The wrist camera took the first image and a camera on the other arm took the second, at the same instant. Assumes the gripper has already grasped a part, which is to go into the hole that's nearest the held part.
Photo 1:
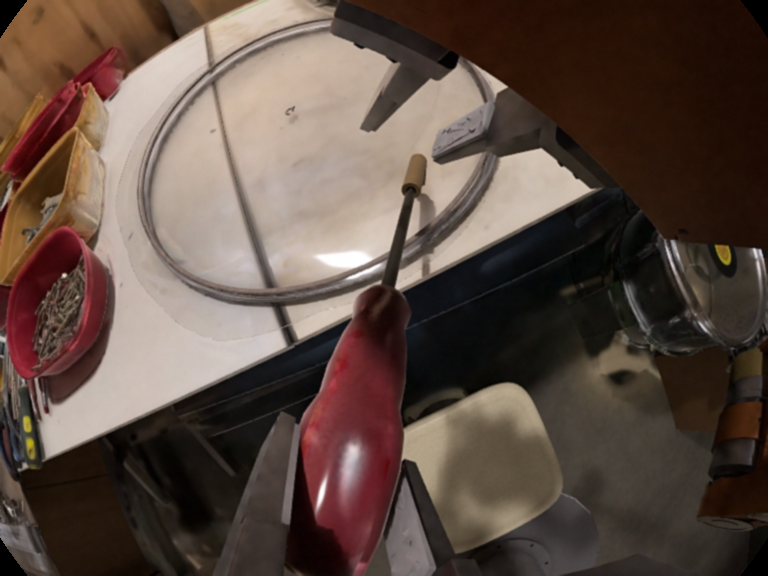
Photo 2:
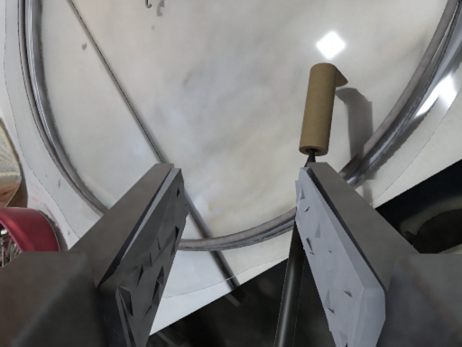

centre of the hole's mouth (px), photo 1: [410, 191]
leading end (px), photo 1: [411, 189]
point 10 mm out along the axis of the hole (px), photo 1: [408, 200]
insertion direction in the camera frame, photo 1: [0.20, -0.78, 0.60]
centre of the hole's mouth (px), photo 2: [313, 151]
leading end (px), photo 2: [312, 151]
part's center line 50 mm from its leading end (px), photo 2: [294, 273]
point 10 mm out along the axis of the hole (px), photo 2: [310, 173]
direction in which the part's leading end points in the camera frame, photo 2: [0.23, -0.90, 0.36]
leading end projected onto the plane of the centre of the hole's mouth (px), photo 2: [312, 149]
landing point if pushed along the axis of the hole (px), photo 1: [411, 188]
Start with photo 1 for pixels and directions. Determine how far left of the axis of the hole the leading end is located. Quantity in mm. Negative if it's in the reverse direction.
-0.1
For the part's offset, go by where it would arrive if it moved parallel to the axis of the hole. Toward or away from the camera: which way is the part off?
Toward the camera
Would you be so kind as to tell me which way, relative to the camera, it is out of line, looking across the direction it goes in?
Toward the camera
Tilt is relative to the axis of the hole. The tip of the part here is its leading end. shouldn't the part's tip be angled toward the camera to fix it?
yes
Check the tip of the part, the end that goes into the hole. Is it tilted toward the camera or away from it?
Away from it
